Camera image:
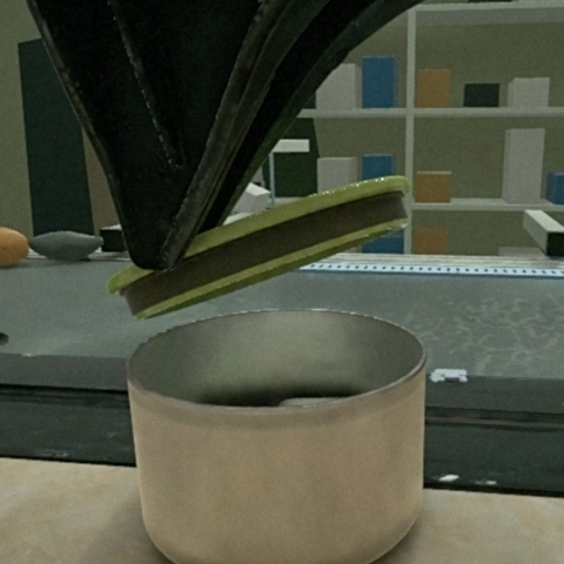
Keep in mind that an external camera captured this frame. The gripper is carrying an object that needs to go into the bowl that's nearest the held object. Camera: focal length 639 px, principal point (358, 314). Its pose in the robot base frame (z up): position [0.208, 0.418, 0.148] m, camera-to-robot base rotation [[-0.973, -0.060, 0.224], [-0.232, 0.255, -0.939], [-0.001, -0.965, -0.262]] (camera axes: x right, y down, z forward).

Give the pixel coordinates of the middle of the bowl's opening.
(279, 350)

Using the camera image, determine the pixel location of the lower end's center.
(276, 272)

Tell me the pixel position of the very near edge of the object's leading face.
(263, 271)

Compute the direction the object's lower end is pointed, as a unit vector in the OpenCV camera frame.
[0.34, 0.94, 0.07]

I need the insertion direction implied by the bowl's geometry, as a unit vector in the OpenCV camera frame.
[0.00, 0.97, 0.26]

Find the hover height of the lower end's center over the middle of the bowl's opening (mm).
31 mm

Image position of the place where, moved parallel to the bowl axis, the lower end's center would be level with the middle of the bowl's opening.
(278, 349)

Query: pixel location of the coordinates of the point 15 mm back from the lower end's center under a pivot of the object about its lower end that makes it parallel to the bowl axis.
(274, 233)

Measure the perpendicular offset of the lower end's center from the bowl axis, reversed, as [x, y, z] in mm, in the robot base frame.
[-0.5, 0.4, 0.0]

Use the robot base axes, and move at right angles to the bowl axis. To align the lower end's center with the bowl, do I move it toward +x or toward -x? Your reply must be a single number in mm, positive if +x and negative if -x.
0

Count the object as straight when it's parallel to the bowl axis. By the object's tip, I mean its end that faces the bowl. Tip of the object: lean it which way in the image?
Left

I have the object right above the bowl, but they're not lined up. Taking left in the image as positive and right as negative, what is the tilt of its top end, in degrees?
18°

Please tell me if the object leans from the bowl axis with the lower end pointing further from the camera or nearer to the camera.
nearer

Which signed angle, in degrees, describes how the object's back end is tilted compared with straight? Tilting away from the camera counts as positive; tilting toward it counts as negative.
+13°

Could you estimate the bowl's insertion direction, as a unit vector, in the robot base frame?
[0.00, 0.00, -1.00]
